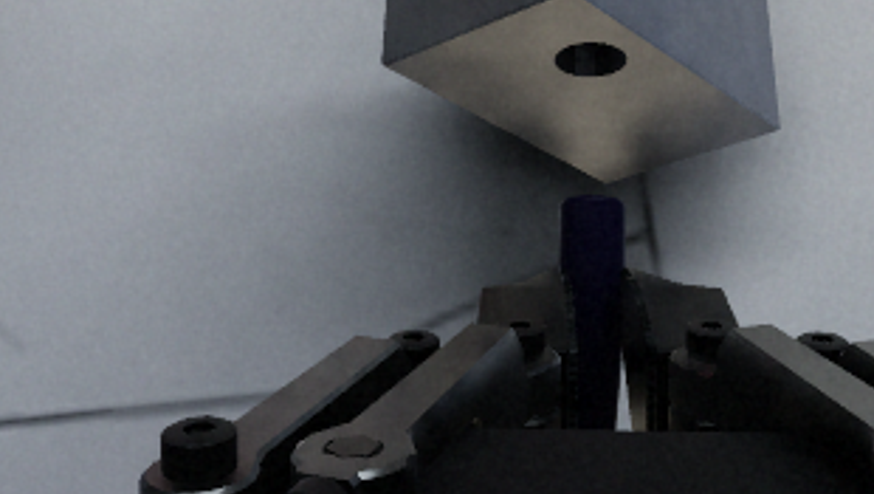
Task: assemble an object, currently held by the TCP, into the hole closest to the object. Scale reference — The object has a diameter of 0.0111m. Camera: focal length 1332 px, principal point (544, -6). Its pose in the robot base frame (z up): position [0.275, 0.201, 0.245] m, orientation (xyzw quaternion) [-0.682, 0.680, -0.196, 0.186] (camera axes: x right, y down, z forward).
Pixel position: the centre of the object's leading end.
(592, 201)

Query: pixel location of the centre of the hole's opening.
(590, 60)

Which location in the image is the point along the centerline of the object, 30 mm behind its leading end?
(590, 386)

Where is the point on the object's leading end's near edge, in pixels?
(592, 194)

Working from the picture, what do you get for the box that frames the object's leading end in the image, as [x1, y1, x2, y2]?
[559, 194, 625, 208]

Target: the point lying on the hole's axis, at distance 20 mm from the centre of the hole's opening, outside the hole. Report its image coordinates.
(592, 162)

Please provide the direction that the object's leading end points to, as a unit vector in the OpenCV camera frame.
[0.02, -0.93, 0.35]

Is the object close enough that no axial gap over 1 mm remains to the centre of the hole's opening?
no

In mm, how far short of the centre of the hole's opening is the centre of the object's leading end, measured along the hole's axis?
27.1 mm

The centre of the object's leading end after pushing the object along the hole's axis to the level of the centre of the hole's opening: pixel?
(589, 60)

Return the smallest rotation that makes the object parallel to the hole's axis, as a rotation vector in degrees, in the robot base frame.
[0, 11, 1]

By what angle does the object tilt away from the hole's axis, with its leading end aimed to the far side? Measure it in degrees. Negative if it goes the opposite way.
-10

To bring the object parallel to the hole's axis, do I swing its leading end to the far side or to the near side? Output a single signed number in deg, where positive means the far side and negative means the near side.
10

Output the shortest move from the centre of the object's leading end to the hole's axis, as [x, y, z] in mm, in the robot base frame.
[0.0, -0.2, 0.2]

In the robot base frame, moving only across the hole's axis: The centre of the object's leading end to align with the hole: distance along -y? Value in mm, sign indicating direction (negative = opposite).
0.2

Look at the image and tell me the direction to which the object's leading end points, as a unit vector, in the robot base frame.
[0.98, -0.02, 0.18]

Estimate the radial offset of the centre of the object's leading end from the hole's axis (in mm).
0.2 mm
